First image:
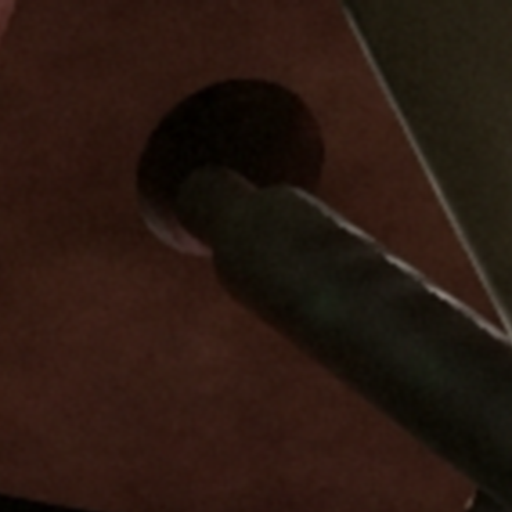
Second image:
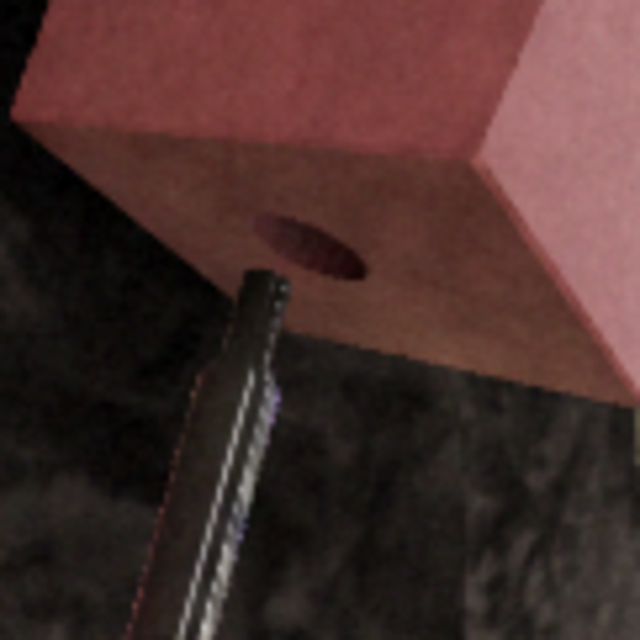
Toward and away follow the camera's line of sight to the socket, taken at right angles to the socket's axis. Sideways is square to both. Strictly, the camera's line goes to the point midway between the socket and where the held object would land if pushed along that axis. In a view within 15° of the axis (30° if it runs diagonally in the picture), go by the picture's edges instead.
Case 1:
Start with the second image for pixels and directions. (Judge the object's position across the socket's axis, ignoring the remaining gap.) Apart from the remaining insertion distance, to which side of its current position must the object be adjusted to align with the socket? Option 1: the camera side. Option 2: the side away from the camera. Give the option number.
2
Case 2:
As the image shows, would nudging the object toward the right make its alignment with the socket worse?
No
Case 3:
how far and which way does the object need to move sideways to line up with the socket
3 mm right
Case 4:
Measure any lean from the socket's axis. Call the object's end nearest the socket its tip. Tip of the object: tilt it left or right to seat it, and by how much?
Right by 7°
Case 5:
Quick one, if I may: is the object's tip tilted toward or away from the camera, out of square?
Away
